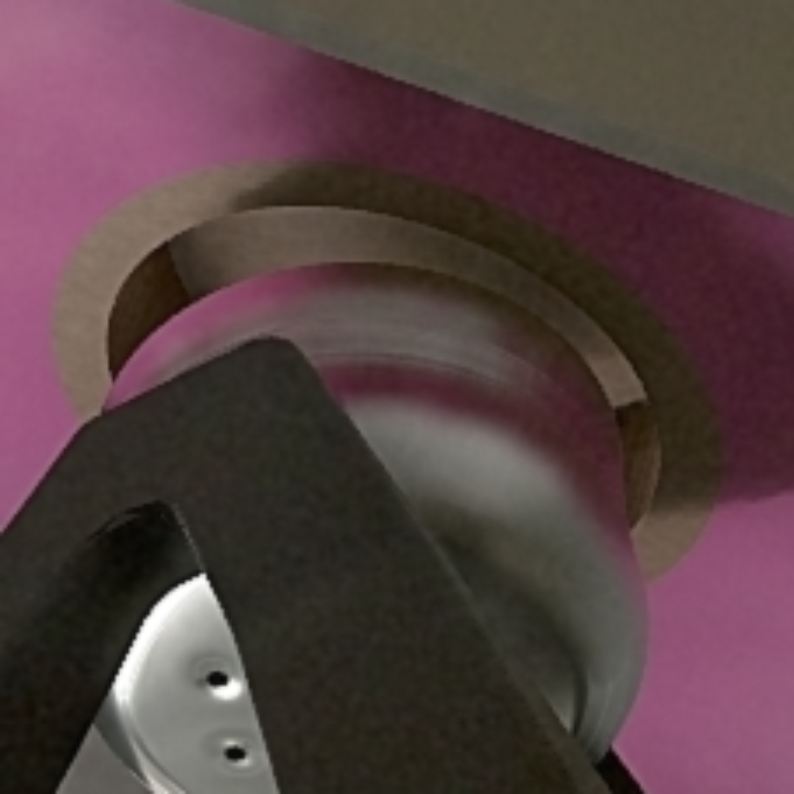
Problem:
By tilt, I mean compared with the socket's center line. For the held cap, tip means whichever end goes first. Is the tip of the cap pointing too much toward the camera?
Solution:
No

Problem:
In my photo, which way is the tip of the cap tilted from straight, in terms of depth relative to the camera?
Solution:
Away from the camera

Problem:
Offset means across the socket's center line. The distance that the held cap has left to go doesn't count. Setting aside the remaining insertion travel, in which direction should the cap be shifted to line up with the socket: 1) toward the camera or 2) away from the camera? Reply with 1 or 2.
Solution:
2

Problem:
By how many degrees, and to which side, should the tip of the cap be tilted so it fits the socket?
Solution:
11.9° to the right
